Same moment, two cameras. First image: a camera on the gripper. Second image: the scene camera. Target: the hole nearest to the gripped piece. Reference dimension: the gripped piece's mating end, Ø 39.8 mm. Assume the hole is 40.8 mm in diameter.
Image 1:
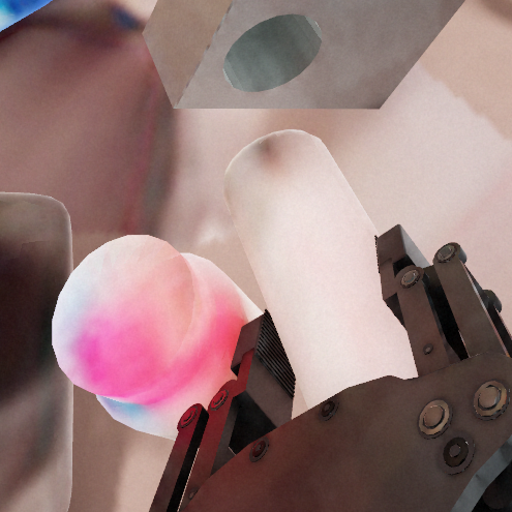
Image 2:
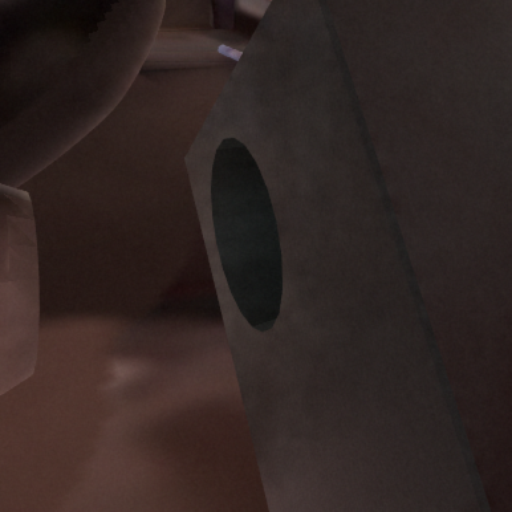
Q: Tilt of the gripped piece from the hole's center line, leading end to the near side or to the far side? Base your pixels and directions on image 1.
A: far side

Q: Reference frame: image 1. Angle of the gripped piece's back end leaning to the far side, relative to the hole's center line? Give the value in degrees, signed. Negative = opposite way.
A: -7

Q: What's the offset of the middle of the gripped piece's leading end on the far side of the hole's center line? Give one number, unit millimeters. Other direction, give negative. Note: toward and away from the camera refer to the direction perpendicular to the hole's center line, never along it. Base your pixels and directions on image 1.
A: 12
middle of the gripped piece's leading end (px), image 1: [272, 165]
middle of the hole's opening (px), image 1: [274, 54]
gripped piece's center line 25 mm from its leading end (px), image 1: [300, 222]
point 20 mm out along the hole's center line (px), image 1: [297, 92]
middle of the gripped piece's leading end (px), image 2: [27, 281]
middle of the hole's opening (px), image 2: [242, 233]
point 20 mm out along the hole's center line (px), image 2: [129, 259]
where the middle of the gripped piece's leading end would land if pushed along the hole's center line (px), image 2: [211, 239]
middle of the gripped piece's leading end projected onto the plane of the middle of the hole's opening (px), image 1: [237, 97]
